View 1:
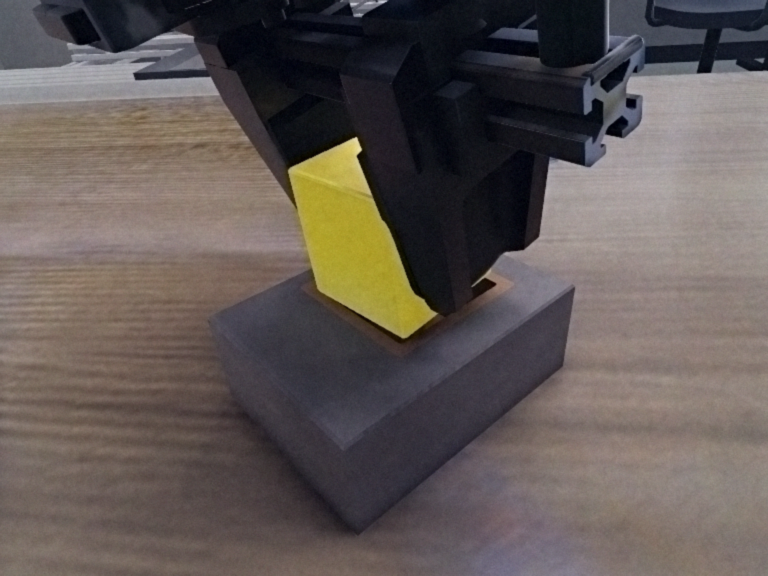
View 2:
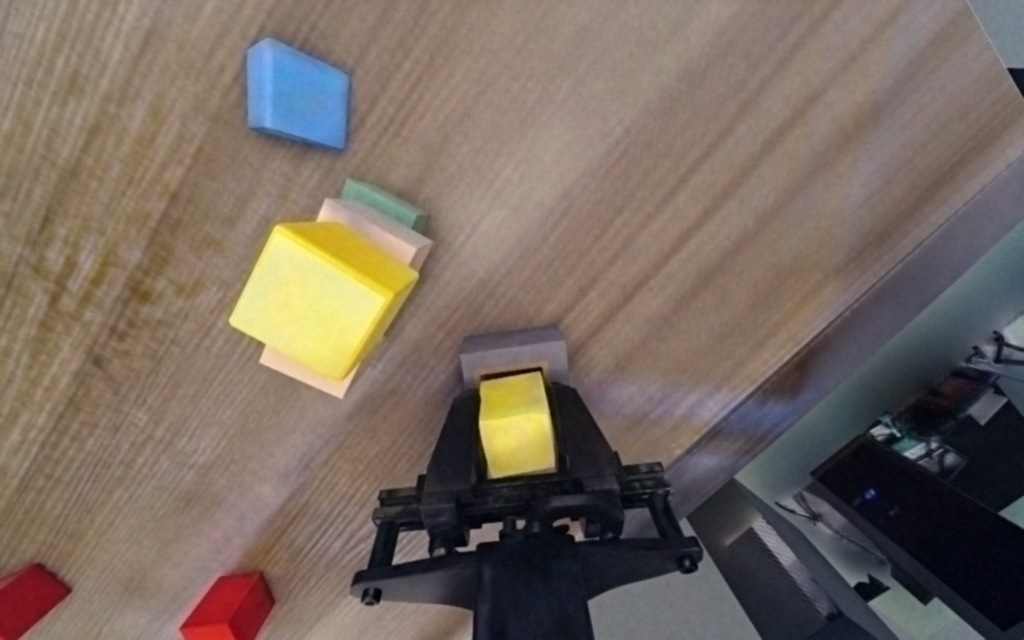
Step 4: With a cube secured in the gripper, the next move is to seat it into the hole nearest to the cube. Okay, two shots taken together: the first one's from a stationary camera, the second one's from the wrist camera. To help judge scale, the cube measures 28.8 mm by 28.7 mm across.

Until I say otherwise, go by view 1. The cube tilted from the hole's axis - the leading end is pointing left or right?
Right
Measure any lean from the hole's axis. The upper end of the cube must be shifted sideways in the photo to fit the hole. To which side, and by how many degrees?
Right, 4°
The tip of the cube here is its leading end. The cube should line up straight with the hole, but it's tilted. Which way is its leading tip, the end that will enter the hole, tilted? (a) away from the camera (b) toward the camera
a
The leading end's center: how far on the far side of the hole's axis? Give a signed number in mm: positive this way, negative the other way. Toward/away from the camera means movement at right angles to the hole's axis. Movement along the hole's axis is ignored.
-0.6
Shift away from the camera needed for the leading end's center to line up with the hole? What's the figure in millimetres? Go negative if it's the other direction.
0.6
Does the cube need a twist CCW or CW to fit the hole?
It needs a 3° twist CW.
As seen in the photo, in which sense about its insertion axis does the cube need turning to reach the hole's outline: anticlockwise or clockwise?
clockwise
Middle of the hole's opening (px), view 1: (405, 285)
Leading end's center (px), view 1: (403, 282)
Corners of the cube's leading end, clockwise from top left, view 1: (316, 291), (402, 237), (492, 273), (405, 341)
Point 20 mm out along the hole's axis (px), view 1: (401, 206)
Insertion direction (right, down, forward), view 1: [0.07, 0.83, 0.56]
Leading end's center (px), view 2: (515, 400)
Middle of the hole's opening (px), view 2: (515, 398)
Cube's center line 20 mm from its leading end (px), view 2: (517, 428)
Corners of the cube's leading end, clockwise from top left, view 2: (480, 381), (540, 370), (548, 419), (492, 429)
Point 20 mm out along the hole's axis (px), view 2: (517, 422)
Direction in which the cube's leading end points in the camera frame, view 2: [-0.04, -0.37, 0.93]
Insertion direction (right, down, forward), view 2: [-0.04, -0.30, 0.95]
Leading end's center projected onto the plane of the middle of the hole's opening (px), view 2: (515, 399)
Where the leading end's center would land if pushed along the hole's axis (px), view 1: (403, 286)
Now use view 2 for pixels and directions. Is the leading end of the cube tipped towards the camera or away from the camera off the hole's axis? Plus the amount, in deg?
4° towards
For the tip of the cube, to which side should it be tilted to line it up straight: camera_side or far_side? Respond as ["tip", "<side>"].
["tip", "far_side"]
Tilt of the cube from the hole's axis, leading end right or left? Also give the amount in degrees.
1° right
